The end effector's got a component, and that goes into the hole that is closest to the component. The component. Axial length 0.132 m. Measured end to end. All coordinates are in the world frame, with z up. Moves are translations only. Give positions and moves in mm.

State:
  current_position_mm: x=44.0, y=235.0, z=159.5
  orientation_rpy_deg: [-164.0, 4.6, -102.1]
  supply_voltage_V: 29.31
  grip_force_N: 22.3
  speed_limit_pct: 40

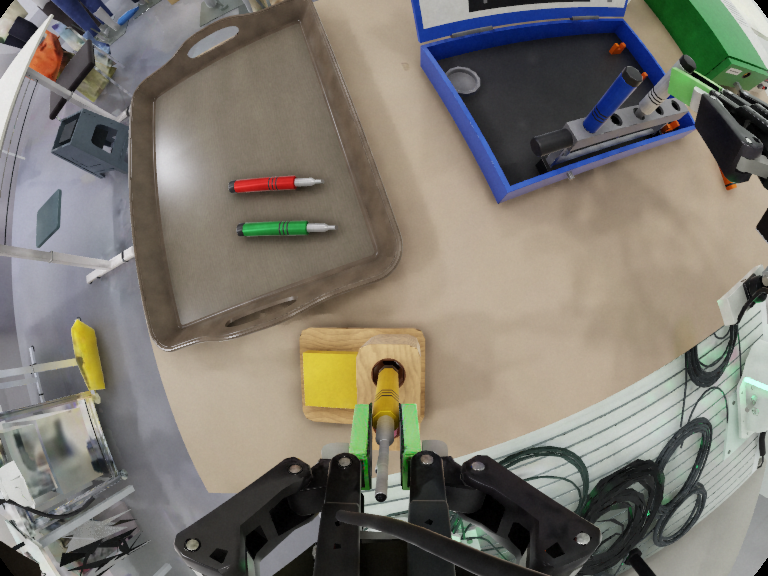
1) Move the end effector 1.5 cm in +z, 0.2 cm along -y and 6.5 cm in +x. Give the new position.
x=109.0, y=233.0, z=174.5
